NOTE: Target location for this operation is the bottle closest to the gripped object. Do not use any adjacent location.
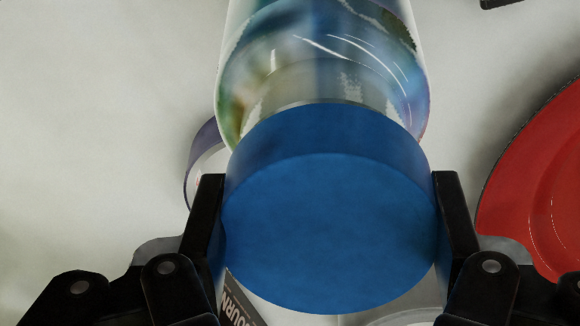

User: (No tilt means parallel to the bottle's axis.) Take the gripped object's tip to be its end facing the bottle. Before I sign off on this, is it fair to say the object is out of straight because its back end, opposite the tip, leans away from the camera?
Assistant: No
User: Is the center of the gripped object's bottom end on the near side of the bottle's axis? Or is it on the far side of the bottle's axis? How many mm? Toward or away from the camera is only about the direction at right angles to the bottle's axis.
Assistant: Far side, 1 mm
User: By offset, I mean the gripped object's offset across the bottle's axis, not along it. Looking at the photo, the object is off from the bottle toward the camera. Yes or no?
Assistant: No
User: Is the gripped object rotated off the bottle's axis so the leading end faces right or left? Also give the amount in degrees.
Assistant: Right, 1.4°
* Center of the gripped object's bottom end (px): (327, 188)
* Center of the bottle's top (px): (324, 169)
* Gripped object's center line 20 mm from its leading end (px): (327, 237)
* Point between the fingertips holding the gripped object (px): (327, 188)
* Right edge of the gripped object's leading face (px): (431, 186)
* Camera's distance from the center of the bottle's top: 19.9 cm
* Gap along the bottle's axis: 7 mm
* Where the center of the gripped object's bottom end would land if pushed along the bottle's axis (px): (326, 173)
